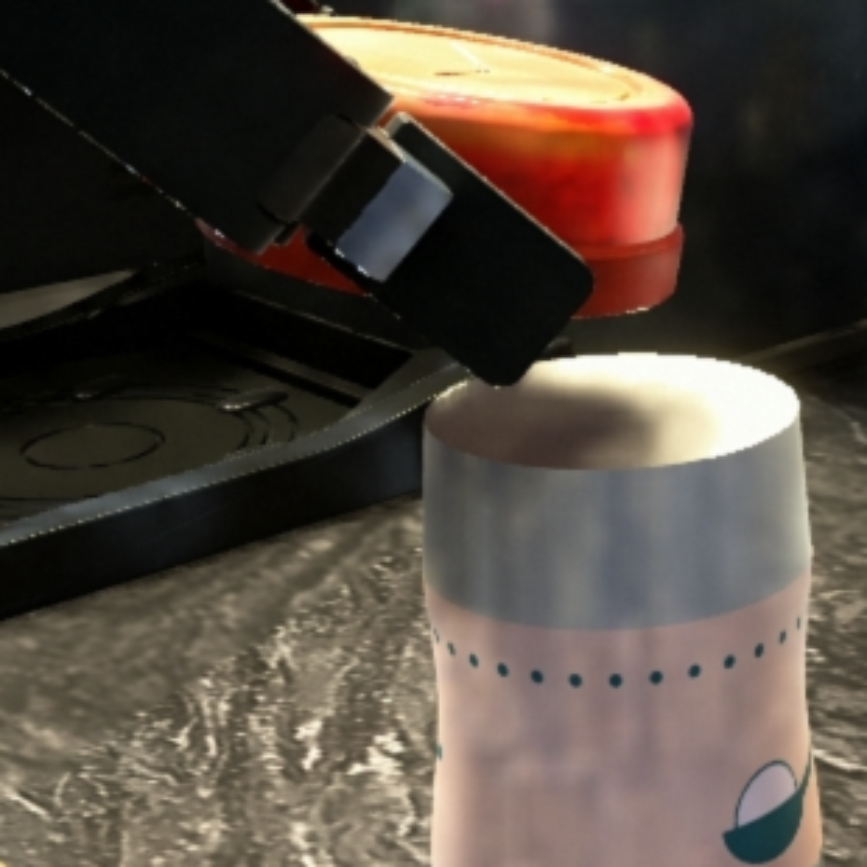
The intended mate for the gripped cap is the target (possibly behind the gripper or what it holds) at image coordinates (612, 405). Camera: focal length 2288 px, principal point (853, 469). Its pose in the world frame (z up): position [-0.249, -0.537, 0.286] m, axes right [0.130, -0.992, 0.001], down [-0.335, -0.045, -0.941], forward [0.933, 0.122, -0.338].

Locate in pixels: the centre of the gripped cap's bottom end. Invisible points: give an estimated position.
(439, 250)

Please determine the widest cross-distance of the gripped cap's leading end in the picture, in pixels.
485 px

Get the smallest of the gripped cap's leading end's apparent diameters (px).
109 px

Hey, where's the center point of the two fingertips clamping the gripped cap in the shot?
(543, 287)

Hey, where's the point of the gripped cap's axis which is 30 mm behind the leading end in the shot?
(463, 63)

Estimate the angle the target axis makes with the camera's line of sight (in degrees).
72 deg

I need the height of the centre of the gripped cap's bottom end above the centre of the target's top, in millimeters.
28.3 mm

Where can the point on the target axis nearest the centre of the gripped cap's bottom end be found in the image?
(606, 239)

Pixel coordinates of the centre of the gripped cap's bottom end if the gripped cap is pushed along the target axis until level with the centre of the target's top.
(449, 419)

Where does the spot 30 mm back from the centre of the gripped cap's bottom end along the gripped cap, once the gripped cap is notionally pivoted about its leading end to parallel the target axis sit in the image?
(427, 61)

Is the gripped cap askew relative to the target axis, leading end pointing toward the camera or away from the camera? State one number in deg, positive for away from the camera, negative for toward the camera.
-1

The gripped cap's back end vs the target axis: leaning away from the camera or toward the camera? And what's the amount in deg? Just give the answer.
away, 1 deg

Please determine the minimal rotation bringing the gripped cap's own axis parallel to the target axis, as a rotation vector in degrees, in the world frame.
[-10, -4, 0]

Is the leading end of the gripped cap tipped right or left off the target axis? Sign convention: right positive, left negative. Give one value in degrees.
-11

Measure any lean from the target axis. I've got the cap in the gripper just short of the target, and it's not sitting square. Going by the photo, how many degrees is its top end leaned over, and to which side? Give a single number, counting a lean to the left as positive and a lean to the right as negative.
-11°

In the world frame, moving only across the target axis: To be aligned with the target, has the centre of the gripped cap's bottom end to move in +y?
no

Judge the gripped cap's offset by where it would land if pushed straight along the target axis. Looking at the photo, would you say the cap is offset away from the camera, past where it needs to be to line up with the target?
No

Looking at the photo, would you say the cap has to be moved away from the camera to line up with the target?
Yes

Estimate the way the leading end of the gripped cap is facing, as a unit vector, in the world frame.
[-0.07, 0.17, -0.98]

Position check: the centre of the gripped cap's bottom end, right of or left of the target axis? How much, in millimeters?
left, 26.6 mm

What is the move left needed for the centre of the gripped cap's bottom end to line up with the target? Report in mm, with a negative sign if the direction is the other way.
-26.6
